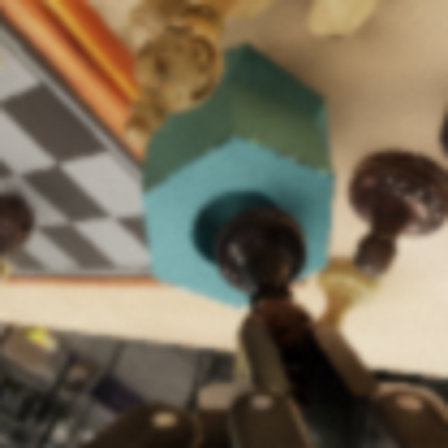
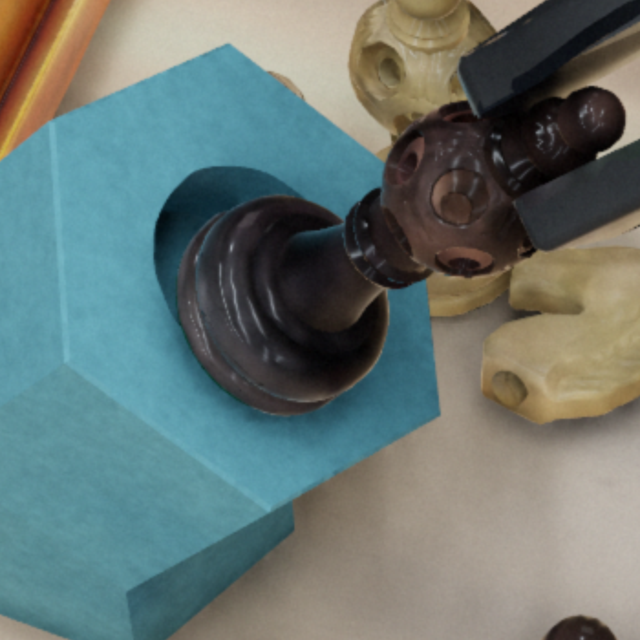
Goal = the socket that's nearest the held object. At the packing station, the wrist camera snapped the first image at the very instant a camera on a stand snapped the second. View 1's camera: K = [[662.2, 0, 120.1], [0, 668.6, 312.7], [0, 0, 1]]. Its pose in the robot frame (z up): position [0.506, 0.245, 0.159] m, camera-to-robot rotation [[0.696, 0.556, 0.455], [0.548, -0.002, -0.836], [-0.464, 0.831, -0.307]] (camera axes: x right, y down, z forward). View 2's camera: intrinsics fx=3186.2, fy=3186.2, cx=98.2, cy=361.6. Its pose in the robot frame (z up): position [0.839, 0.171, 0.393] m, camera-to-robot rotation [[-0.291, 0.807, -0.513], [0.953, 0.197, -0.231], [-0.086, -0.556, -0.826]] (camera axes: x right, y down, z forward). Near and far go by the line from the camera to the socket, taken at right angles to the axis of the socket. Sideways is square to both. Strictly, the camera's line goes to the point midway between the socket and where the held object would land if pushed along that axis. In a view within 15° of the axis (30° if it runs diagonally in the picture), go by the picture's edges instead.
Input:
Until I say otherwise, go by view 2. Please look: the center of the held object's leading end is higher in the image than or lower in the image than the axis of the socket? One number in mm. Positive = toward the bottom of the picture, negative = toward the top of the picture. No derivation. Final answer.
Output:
5.7
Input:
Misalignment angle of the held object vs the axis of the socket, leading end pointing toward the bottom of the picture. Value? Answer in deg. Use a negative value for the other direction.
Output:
-1
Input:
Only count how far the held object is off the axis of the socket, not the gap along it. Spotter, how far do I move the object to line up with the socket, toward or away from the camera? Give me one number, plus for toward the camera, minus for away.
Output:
-4.2 mm
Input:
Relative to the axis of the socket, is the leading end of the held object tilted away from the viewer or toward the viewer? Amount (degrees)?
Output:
1° toward
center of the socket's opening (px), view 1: [238, 231]
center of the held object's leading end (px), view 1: [258, 244]
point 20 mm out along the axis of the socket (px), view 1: [243, 272]
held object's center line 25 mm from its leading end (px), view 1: [269, 295]
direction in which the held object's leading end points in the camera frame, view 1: [0.04, -0.65, 0.76]
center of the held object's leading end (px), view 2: [264, 313]
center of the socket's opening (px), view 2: [251, 269]
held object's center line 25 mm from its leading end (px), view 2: [379, 243]
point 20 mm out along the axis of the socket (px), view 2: [336, 212]
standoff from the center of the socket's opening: 2.4 mm
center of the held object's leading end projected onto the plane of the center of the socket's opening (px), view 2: [254, 320]
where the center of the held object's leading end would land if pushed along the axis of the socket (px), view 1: [258, 239]
